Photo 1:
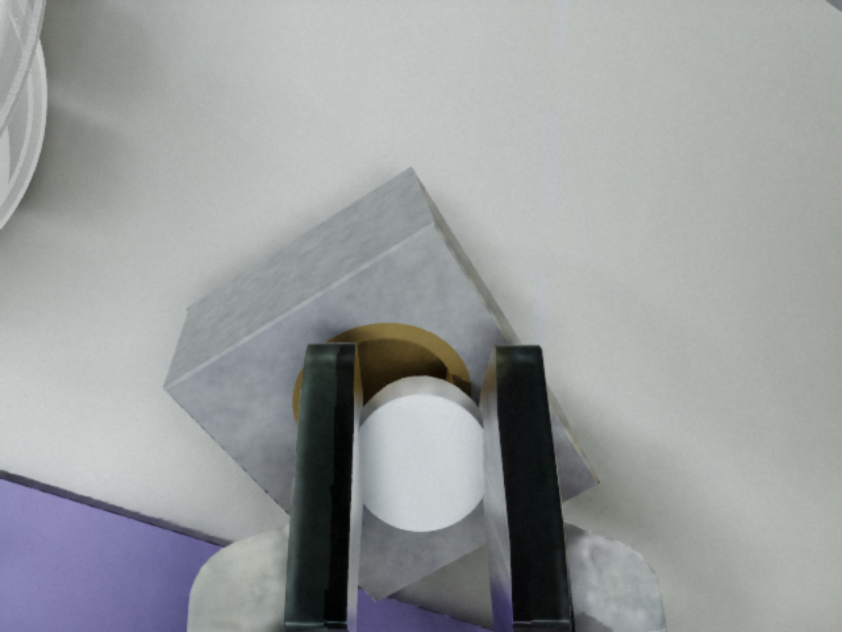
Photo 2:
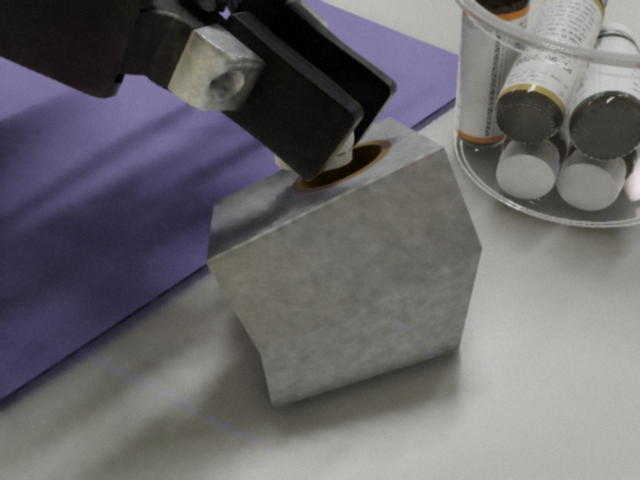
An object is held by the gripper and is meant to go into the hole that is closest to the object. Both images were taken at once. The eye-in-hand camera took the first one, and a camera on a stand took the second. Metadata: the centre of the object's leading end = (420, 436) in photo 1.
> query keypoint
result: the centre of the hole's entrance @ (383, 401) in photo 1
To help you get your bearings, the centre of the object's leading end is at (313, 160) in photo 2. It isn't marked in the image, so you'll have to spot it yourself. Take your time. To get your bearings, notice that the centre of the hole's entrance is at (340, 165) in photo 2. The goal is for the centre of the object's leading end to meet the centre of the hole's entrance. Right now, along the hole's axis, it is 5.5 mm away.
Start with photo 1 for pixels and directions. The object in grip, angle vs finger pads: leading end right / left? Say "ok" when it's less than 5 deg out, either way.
ok
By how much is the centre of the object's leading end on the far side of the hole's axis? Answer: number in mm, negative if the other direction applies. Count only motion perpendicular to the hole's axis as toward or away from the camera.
4.5
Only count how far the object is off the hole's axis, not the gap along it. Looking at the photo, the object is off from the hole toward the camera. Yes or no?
No
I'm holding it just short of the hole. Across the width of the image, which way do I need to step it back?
To the left.
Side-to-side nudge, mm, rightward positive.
-5.1 mm
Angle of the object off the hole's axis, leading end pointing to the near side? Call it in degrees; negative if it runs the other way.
-21
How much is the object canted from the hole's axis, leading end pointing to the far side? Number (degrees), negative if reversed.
21
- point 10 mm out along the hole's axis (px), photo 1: (388, 438)
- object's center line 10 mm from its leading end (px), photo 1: (421, 456)
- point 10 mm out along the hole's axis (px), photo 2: (325, 133)
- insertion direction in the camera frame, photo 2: [0.42, 0.83, 0.36]
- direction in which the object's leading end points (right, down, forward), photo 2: [0.05, 0.91, 0.42]
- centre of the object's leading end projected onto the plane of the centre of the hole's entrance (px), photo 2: (322, 177)
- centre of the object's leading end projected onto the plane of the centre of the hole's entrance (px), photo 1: (416, 417)
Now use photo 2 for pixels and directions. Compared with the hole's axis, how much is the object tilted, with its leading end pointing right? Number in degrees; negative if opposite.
-21
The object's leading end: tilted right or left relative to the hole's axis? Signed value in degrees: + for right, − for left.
-21
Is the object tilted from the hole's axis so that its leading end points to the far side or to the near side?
far side
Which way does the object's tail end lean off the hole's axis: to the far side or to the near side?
near side
